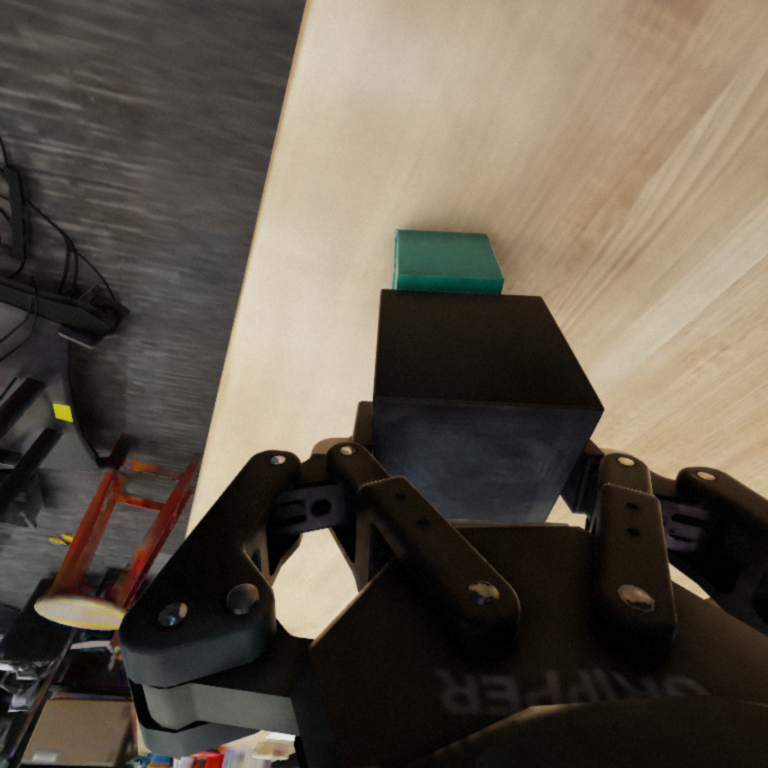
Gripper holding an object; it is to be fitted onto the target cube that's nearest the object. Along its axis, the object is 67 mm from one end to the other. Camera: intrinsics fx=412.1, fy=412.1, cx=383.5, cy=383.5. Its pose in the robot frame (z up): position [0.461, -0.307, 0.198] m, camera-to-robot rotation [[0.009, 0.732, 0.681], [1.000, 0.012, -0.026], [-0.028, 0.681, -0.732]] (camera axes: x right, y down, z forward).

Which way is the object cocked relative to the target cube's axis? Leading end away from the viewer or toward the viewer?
Away

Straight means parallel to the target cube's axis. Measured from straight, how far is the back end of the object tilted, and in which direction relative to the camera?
3°, toward the camera

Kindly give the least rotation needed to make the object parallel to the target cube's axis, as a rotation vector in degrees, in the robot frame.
[0, 3, 0]

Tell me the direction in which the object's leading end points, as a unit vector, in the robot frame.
[0.05, 0.00, -1.00]

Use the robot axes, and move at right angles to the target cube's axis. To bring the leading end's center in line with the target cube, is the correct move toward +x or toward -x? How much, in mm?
15 mm -x

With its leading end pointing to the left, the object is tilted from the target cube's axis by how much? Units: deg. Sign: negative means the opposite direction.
1

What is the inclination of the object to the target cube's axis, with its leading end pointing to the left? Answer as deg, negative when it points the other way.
1

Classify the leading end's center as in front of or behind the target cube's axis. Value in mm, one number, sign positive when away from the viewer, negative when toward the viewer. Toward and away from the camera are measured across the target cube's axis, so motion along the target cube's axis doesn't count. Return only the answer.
15

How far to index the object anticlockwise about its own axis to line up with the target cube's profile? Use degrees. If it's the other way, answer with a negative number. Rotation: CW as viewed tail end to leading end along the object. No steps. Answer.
0

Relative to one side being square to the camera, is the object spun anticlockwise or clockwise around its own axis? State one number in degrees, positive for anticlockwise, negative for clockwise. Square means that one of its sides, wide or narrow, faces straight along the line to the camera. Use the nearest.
-15
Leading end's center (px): (449, 357)
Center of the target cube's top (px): (443, 323)
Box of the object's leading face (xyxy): [375, 287, 542, 412]
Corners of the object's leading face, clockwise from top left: (380, 287), (542, 295), (504, 412), (375, 406)
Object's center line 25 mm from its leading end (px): (455, 393)

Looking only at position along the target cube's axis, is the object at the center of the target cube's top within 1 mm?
No
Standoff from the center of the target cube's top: 6 mm
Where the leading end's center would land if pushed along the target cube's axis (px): (448, 349)
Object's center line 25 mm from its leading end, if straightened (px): (454, 395)
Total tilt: 3°
